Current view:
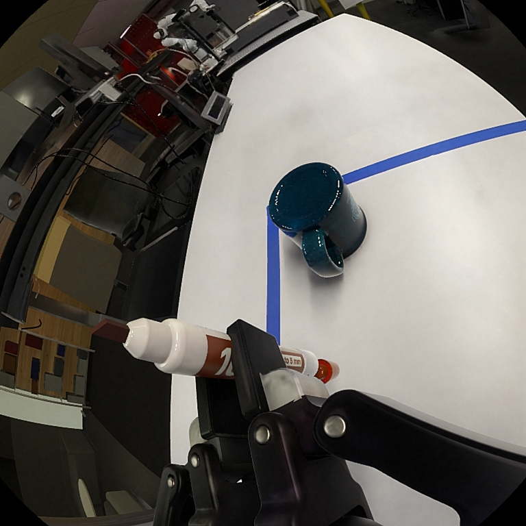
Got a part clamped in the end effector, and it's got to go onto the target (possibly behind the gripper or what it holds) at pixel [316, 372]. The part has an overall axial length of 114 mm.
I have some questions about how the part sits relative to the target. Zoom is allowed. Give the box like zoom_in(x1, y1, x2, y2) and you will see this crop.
zoom_in(260, 310, 360, 410)
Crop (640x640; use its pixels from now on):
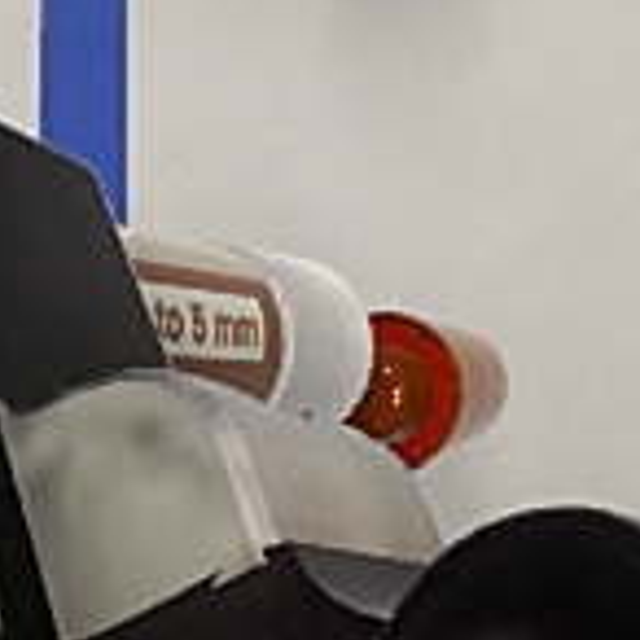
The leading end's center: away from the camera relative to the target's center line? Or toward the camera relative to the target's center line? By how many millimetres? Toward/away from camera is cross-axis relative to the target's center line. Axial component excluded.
2.7 mm toward
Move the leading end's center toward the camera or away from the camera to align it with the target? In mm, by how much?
2.7 mm away
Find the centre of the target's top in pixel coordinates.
(360, 397)
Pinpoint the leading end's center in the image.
(285, 352)
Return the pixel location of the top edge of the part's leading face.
(283, 258)
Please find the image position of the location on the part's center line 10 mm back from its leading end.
(233, 348)
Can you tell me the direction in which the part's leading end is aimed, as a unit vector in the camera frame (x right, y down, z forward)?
[0.60, 0.39, 0.70]
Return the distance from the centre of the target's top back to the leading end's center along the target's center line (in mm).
23.2
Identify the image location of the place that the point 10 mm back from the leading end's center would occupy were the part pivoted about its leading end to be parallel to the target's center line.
(233, 353)
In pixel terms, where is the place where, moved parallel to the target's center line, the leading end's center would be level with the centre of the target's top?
(382, 349)
